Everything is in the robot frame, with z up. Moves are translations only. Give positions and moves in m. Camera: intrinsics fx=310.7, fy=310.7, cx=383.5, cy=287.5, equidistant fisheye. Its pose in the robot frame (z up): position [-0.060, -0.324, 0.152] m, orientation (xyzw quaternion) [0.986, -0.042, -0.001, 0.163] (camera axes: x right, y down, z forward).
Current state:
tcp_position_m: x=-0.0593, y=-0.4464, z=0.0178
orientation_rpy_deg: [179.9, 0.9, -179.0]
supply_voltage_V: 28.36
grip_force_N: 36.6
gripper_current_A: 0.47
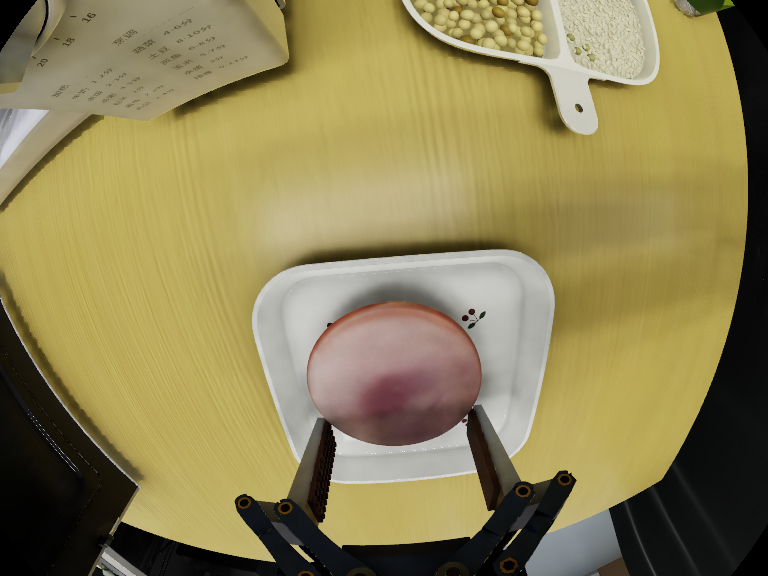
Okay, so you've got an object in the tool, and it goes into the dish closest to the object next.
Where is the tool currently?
x=-0.0593, y=-0.4464, z=0.0178
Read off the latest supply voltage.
28.36 V
